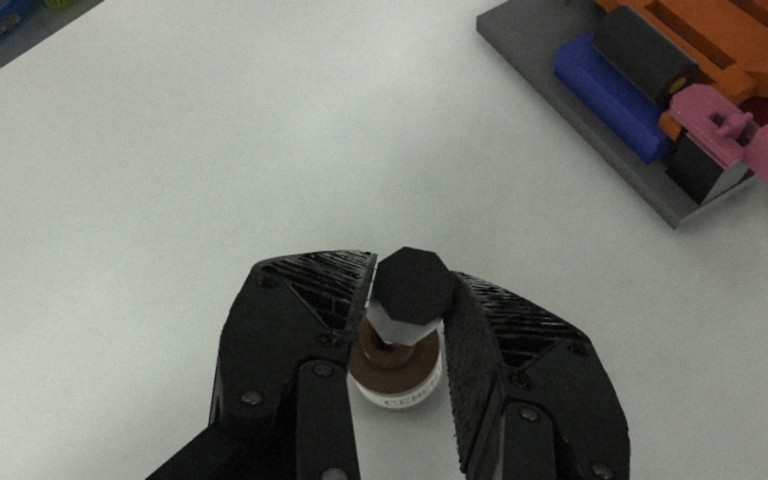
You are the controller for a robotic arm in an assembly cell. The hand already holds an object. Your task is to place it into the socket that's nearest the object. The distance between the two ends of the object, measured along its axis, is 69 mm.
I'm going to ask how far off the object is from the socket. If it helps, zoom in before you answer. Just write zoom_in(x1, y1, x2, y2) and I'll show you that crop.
zoom_in(330, 300, 430, 400)
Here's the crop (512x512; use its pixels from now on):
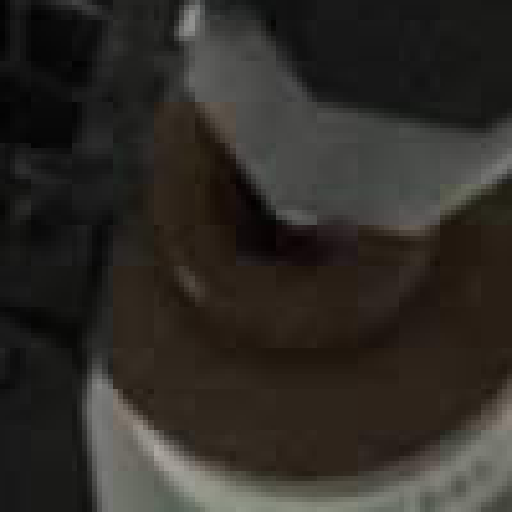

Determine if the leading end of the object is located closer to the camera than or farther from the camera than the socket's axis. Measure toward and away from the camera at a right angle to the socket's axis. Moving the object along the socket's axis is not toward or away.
Closer

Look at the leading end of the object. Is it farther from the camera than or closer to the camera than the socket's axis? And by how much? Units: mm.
Closer, 2.6 mm

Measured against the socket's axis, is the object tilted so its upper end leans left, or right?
Right

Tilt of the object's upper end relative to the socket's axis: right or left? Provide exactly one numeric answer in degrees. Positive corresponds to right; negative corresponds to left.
10

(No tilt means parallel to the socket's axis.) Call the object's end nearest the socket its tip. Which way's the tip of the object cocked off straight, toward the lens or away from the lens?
Away

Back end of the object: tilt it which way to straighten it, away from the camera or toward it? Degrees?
Away from the camera, 9°

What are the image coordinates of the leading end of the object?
(299, 202)

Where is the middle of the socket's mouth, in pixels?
(292, 173)

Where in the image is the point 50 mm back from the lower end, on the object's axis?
(384, 21)

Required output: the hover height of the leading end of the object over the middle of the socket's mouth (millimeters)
0.8 mm

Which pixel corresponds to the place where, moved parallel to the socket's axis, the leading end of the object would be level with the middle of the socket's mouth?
(300, 205)

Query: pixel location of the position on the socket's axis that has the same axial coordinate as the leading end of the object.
(291, 169)

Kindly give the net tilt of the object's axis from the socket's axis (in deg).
13°
